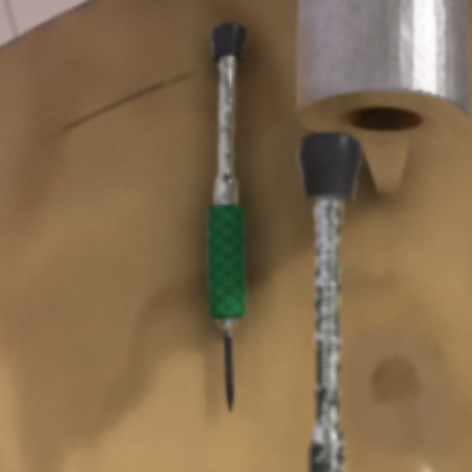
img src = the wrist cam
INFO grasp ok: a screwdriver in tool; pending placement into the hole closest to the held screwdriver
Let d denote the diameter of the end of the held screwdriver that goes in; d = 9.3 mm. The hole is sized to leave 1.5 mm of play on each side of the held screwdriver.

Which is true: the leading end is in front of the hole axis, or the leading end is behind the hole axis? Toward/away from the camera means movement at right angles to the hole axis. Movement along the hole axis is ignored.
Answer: In front
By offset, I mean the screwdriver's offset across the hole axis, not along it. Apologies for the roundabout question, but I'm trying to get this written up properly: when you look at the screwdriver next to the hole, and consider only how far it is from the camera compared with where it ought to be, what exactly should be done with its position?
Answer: Move it farther from the camera
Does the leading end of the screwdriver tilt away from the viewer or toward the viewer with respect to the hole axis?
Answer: Away
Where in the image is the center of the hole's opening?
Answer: [383, 119]
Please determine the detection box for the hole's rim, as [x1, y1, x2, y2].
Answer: [344, 107, 422, 130]
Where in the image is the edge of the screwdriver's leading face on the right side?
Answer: [361, 140]
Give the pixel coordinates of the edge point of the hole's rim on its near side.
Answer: [385, 107]
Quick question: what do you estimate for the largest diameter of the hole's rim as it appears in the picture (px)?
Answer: 78 px
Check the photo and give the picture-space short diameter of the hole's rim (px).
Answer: 23 px
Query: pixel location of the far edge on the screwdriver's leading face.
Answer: [330, 149]
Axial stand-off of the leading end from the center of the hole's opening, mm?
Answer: 5.6 mm
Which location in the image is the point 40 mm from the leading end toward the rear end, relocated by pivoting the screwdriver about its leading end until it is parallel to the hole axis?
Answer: [327, 390]
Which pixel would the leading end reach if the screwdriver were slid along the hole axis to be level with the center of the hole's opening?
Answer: [329, 107]
